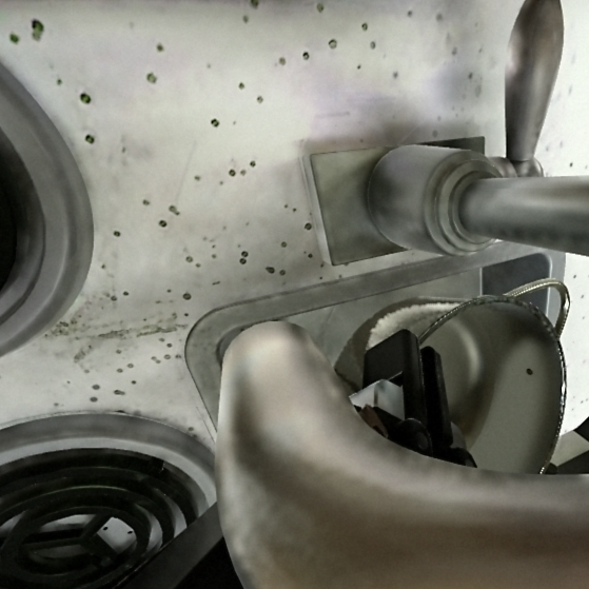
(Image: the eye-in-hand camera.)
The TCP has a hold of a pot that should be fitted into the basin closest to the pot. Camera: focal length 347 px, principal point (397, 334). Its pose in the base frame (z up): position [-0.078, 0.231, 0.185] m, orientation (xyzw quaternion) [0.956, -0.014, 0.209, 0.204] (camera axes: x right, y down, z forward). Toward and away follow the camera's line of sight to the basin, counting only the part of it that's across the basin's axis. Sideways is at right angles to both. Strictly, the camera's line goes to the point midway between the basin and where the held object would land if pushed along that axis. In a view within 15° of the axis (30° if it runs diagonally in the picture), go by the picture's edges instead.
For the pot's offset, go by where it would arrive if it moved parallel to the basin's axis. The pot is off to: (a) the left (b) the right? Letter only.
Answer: a

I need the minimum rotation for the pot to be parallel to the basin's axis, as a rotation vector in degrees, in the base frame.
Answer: [10, -9, 0]

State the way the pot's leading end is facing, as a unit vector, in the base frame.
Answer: [-0.16, -0.18, -0.97]

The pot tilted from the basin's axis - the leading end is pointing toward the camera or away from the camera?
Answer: away

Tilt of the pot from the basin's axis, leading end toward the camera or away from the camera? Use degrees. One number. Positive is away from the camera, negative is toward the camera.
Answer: 3

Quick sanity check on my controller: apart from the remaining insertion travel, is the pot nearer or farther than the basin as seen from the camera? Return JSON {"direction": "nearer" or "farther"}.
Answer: {"direction": "nearer"}

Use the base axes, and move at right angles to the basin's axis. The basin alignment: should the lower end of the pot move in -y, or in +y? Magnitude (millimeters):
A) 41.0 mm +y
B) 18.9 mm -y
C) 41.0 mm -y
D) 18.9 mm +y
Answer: B

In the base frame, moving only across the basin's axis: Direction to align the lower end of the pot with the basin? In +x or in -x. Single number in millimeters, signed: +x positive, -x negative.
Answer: 22.4

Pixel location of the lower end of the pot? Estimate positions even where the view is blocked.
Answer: (408, 391)

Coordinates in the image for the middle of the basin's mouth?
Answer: (420, 391)

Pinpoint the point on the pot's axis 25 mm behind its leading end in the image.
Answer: (434, 406)

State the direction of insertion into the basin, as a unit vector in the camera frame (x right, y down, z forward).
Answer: [-0.40, -0.38, 0.83]

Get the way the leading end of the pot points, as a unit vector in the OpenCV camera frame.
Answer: [-0.55, -0.19, 0.82]

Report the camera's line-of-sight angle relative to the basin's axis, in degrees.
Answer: 43

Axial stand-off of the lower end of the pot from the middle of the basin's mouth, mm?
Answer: 24.0 mm

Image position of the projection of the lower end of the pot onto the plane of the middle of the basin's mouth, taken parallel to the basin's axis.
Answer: (393, 373)
